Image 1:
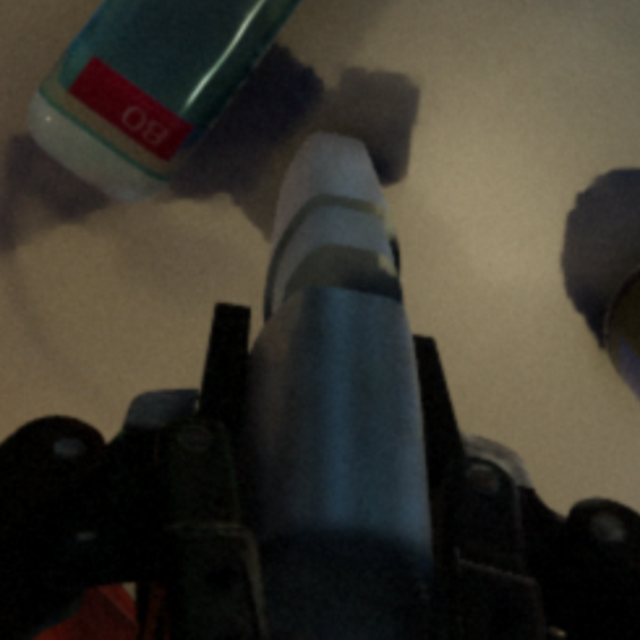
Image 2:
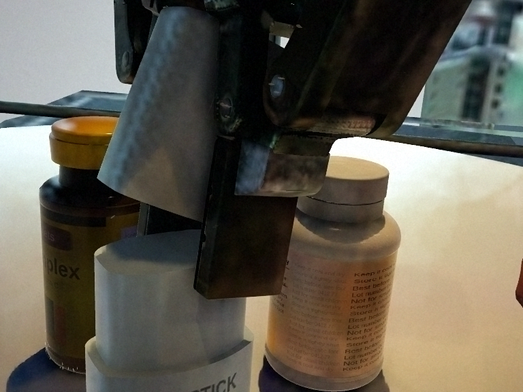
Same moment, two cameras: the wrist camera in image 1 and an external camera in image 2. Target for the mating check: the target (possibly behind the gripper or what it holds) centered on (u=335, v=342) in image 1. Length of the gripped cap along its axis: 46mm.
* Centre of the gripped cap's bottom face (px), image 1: (326, 377)
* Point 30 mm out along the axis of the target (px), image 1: (340, 421)
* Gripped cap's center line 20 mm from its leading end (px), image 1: (324, 474)
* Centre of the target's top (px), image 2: (174, 249)
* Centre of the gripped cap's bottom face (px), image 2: (185, 208)
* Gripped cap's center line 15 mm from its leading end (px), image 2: (206, 154)
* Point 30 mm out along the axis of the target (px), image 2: (177, 137)
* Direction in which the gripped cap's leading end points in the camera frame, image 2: [-0.36, 0.93, 0.05]
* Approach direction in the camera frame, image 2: [-0.06, 0.95, 0.30]
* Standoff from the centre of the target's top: 11 mm
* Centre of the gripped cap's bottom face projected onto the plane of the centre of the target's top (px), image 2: (183, 250)
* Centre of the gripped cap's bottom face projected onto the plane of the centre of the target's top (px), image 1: (324, 350)
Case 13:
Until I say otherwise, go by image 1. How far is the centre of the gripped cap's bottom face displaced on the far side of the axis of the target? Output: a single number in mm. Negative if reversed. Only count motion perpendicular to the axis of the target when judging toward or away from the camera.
1
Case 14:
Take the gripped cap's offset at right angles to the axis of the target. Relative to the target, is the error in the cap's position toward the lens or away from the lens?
Away from the lens
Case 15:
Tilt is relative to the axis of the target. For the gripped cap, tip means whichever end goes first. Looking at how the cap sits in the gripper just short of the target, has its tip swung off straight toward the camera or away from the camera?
Its tip has swung 22.5° toward the camera.
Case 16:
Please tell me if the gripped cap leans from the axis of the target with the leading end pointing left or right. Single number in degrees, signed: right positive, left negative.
3.1
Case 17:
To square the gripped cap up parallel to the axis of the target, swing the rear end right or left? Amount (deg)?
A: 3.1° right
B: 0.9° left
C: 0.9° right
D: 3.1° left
A
